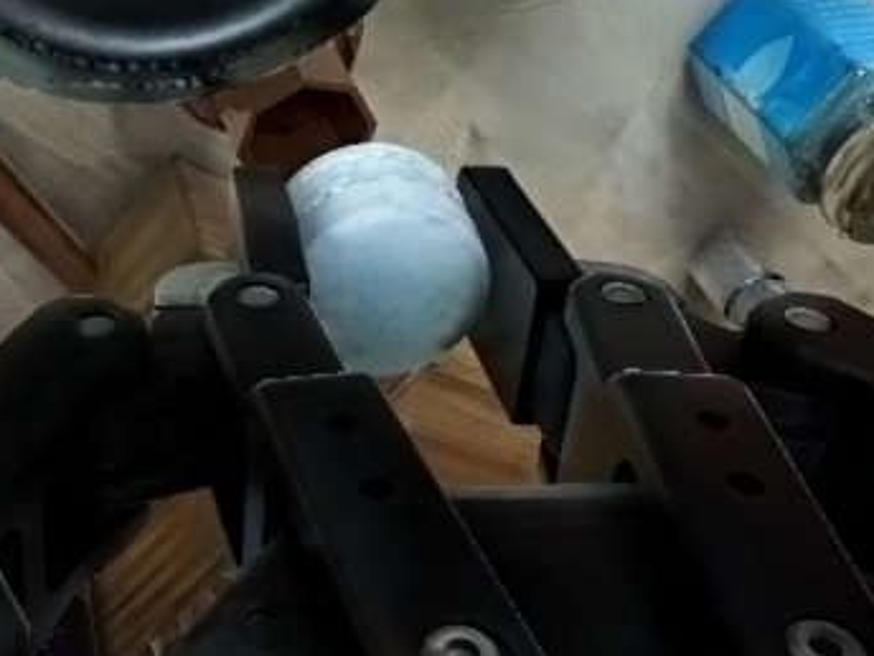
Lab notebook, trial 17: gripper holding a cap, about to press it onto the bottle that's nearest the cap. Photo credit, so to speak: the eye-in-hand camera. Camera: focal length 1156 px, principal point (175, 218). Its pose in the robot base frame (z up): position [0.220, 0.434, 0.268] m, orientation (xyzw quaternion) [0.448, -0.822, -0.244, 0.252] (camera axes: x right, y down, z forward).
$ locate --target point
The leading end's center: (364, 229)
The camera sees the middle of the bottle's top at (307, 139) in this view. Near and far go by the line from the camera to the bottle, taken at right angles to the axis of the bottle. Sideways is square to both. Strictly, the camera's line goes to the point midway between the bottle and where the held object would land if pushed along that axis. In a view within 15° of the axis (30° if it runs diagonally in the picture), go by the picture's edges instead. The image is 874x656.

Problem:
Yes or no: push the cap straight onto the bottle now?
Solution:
No. Tilt the cap's tail end 3° right and 14° away from the camera, pivoting on its leading end. Move the cap 1.9 mm left. Then slide it straight on.

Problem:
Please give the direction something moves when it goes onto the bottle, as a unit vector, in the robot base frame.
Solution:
[0.00, 0.00, -1.00]

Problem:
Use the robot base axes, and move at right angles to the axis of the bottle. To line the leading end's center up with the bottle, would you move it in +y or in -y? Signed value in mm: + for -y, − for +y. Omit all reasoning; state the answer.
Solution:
-1.8

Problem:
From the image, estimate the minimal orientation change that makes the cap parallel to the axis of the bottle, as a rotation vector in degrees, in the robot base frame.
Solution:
[3, -14, 0]

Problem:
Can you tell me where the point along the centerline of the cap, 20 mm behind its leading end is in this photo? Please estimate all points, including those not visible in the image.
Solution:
(391, 300)

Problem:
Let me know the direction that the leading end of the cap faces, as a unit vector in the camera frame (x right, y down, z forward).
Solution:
[-0.04, -0.48, 0.88]

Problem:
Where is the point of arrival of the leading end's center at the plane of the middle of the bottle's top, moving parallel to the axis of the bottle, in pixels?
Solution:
(317, 136)

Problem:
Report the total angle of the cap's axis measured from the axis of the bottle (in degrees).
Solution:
14°
